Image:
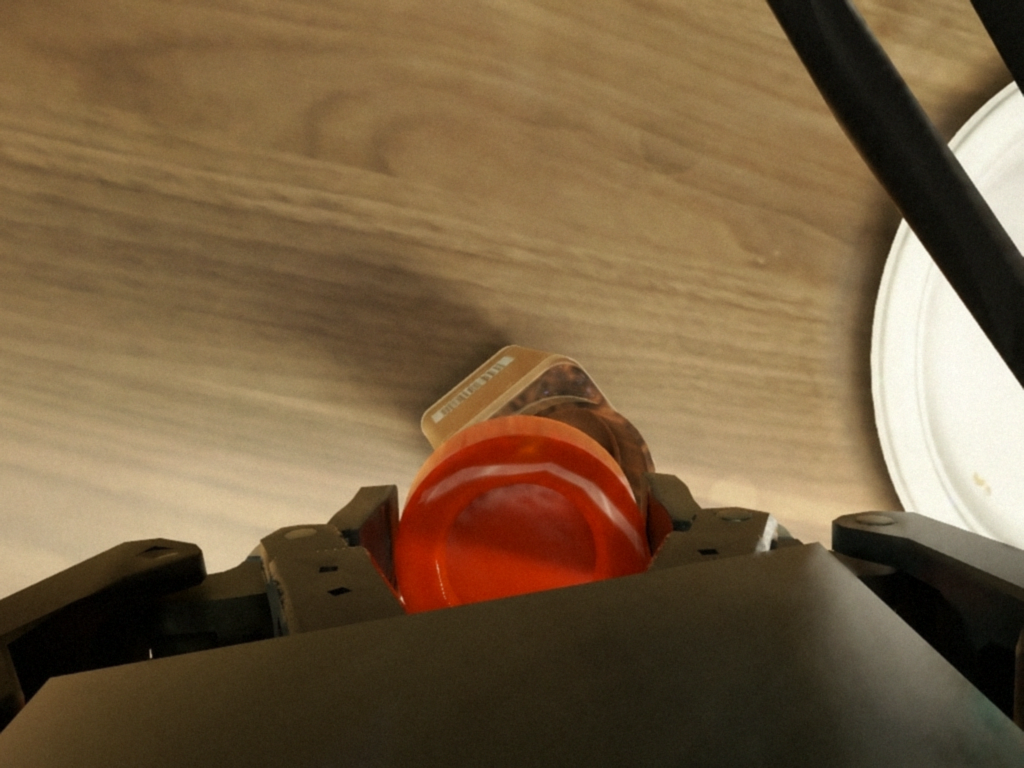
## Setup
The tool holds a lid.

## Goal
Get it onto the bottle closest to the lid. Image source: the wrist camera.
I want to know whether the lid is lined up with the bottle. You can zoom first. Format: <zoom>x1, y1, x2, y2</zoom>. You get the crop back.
<zoom>290, 178, 880, 768</zoom>
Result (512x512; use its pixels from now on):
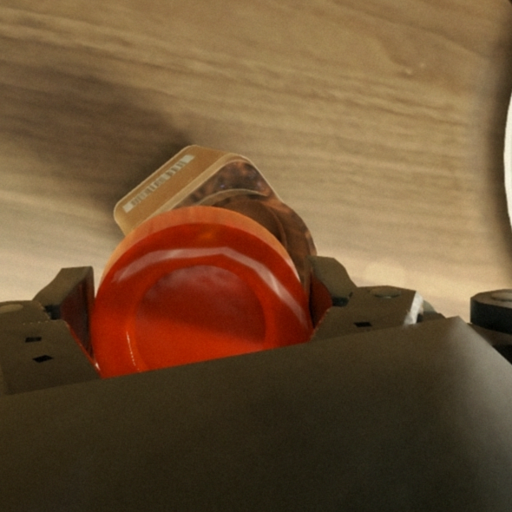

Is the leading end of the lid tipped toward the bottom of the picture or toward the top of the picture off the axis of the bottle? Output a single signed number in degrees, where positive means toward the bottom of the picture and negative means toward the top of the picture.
-4

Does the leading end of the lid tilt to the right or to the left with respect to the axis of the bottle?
right

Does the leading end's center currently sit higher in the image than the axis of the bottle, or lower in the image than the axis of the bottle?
lower

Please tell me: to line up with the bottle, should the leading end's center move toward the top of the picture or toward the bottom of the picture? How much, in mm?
2 mm up
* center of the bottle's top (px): [248, 265]
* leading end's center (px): [199, 306]
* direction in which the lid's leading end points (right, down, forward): [0.00, -0.15, 0.99]
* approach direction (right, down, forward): [-0.17, -0.08, 0.98]

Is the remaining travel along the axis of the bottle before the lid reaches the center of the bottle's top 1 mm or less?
no
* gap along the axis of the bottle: 33 mm
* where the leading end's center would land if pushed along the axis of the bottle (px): [177, 276]
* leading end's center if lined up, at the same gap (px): [283, 292]
